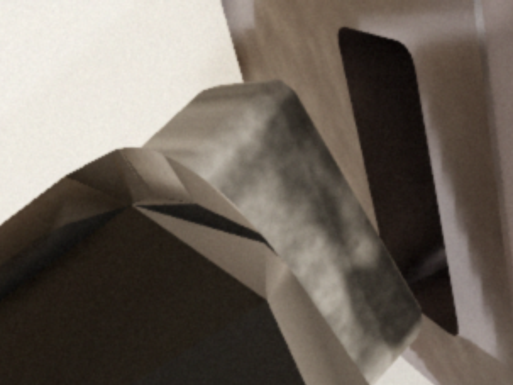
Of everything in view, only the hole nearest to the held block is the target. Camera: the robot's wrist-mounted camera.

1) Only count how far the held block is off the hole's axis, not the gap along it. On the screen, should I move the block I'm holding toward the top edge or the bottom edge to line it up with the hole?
bottom
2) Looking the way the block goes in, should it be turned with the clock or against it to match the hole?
With it
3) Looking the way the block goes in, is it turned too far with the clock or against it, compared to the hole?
Against it
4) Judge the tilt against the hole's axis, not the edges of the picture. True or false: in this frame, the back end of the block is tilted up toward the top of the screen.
False
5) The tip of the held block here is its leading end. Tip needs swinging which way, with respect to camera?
Toward the camera.
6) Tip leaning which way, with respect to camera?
Away from the camera.
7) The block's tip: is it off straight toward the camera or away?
Away, by 9°.
